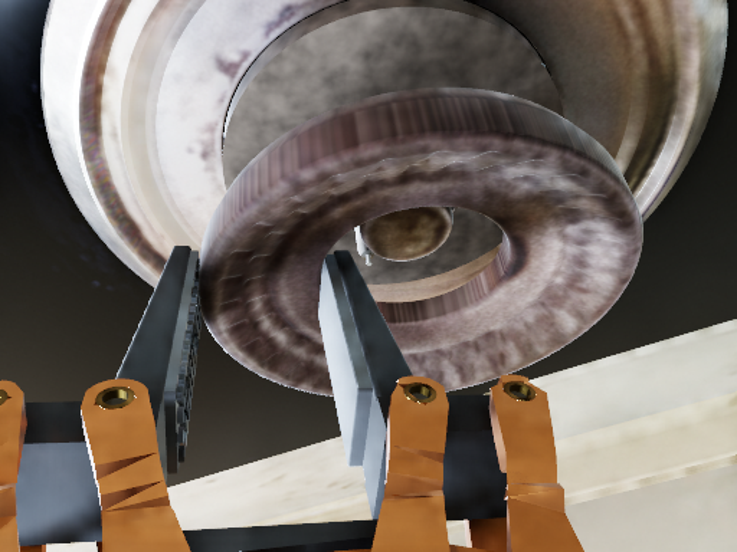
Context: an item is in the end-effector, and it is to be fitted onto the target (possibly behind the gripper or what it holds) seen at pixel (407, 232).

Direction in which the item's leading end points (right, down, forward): [-0.11, -0.80, 0.59]
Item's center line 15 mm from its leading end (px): x=420, y=290
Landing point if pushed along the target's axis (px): x=409, y=237
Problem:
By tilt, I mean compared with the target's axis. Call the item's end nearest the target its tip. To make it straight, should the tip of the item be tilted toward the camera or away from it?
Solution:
The tip should be tilted 5° away from the camera.
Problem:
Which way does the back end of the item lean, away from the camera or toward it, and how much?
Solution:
Away from the camera, 5 degrees.
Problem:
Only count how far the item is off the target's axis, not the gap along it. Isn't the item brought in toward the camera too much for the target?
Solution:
No
